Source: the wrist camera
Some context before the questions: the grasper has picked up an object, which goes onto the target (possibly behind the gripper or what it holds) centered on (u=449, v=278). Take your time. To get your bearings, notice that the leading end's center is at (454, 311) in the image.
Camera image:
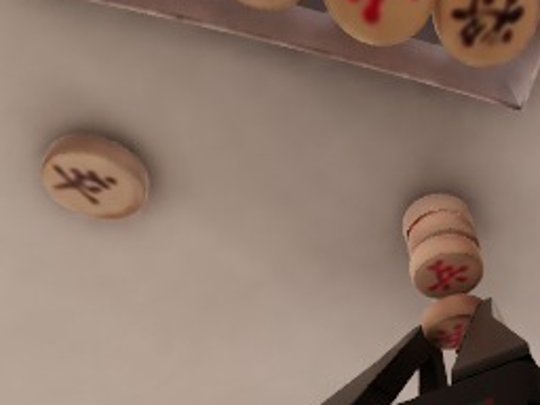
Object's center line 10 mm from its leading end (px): (459, 333)
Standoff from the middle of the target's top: 2 mm
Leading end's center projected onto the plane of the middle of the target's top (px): (453, 307)

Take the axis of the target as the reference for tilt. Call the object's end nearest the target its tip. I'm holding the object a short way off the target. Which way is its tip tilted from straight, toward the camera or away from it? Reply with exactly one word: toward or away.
toward

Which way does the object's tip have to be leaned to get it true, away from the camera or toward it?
Away

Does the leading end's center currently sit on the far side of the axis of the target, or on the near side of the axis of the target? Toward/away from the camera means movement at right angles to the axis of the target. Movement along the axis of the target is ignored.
Far side

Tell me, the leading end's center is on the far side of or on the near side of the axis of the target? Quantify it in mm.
Far side, 17 mm
